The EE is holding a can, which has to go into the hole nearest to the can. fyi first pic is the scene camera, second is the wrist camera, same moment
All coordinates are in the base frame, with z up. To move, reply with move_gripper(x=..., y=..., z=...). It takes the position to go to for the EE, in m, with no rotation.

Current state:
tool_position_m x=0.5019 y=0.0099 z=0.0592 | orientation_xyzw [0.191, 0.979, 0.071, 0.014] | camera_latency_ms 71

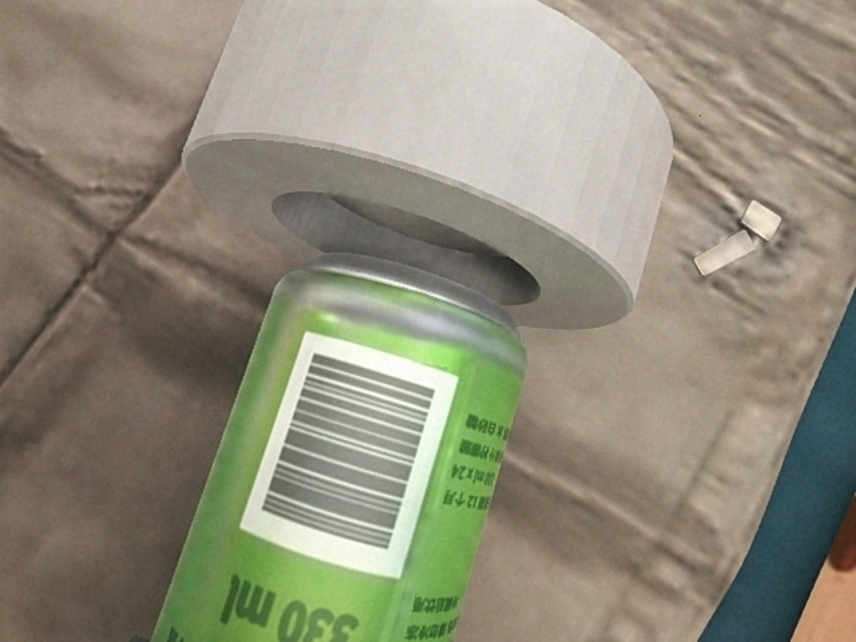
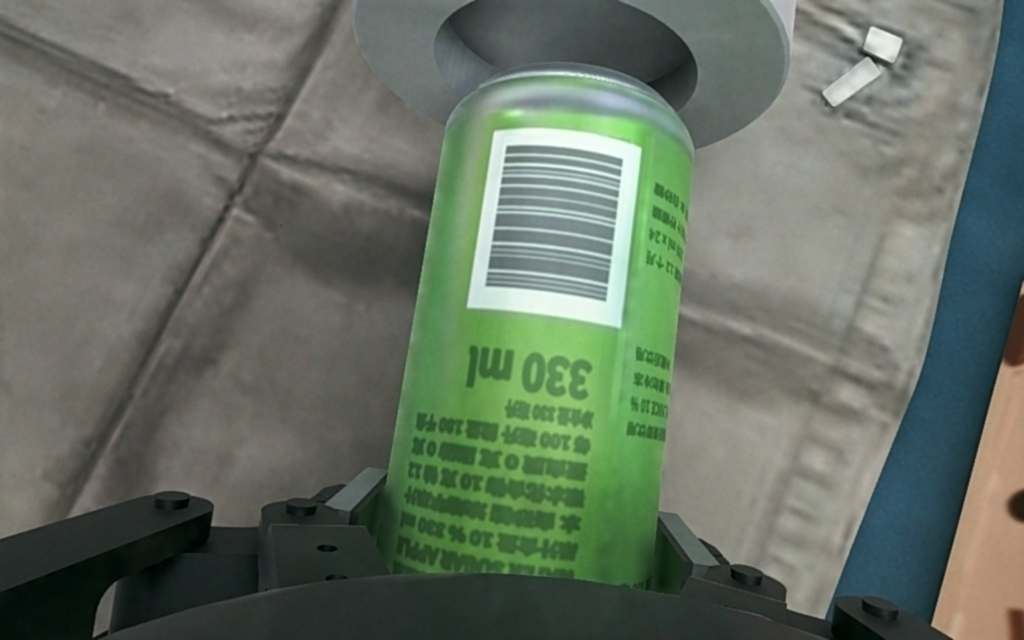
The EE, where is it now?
x=0.5019 y=0.0099 z=0.0592
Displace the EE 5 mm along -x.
move_gripper(x=0.4969, y=0.0099, z=0.0592)
